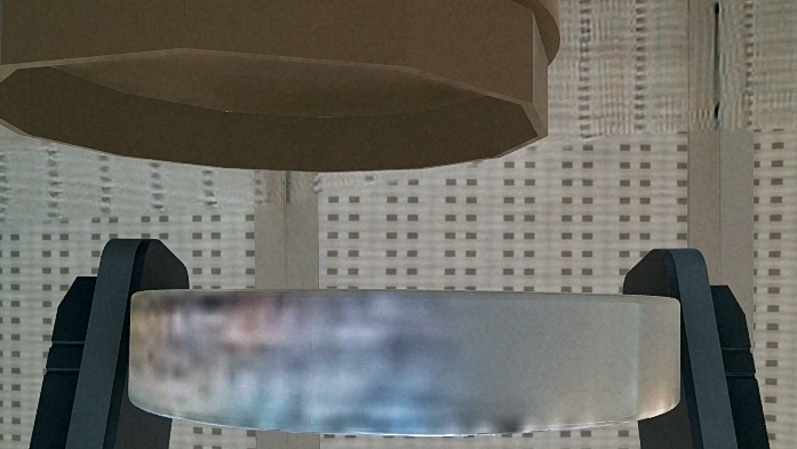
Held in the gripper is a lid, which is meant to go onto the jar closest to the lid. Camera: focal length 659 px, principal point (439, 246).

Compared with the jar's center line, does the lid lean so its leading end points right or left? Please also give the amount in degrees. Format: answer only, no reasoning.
Right, 1°

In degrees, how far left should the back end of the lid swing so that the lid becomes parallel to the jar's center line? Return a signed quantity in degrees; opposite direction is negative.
-1

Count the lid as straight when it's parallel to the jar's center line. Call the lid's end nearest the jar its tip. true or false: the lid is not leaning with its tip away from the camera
false
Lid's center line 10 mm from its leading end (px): (409, 358)
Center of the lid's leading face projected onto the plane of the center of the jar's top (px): (411, 152)

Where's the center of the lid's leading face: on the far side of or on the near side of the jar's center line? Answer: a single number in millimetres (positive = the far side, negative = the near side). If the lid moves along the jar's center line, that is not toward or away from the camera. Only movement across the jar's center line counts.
11.3

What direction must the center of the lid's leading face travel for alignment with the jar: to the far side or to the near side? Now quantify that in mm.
Near side, 11.3 mm
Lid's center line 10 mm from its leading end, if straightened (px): (410, 358)
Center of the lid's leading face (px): (410, 297)
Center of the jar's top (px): (283, 135)

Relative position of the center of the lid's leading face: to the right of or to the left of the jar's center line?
Right

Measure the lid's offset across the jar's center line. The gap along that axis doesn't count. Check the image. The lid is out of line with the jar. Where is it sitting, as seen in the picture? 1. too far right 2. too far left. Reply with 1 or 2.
1
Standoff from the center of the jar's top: 24.2 mm
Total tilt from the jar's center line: 4°
